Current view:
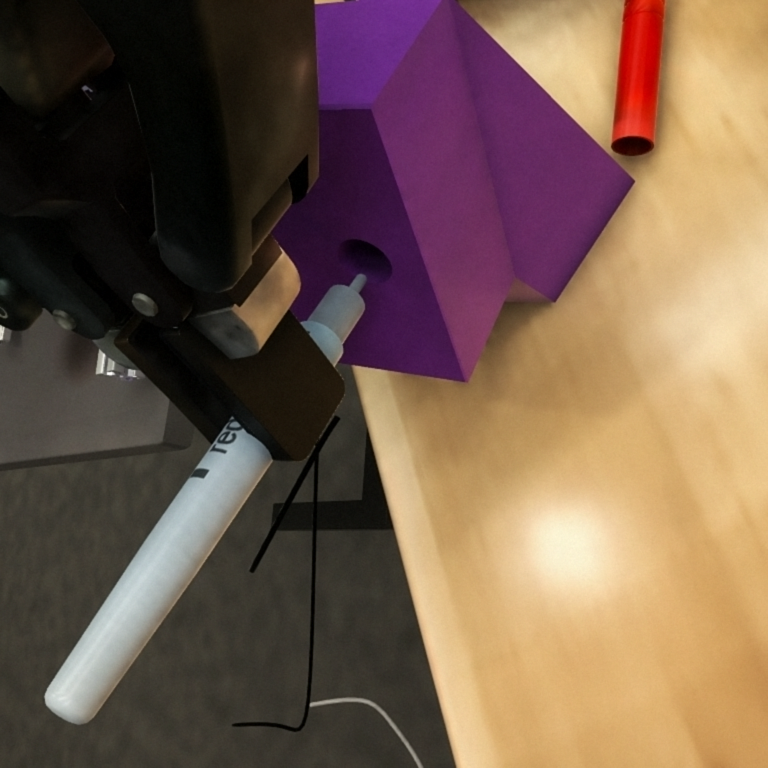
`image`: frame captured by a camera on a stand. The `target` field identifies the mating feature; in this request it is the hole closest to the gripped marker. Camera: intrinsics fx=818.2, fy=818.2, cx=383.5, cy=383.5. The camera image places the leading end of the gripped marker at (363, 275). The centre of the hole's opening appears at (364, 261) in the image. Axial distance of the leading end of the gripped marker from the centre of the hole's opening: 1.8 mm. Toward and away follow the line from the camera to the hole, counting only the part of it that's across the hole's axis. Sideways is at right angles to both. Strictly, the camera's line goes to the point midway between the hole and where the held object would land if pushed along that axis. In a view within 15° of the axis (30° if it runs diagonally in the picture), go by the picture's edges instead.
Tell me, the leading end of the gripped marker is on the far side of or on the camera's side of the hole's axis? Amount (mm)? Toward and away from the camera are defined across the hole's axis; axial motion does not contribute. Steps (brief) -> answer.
Leading end at (363, 275), hole at (364, 261)
Gap along the axis ≈ 1.8 mm
Pushed straight in, it lands at (366, 270)
Its miss has a component of 6.2 px away from the camera
Scale that way ≈ 2.58 px/mm
Offset = 6.2 / 2.58 = 2.4 mm
So: 2.4 mm to the far side

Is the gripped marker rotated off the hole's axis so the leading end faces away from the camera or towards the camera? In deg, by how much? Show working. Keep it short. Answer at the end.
If it were straight, the gripped marker would be seen about 54° from end-on
It's seen about 49° from end-on
Its tail end leans 54 - 49 = 5° towards the camera, so its leading end points away from the camera
So: 5 degrees away

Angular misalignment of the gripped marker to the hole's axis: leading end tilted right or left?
Right

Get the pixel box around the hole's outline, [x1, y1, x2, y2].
[337, 239, 392, 283]

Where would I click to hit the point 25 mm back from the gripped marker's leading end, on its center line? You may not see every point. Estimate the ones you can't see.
(313, 348)

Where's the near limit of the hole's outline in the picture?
(374, 245)

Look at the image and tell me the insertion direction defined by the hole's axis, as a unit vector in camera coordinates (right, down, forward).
[0.39, -0.77, 0.50]

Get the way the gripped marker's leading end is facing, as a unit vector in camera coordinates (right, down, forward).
[0.42, -0.70, 0.58]

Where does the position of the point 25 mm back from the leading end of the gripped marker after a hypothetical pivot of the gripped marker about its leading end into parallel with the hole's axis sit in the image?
(317, 356)
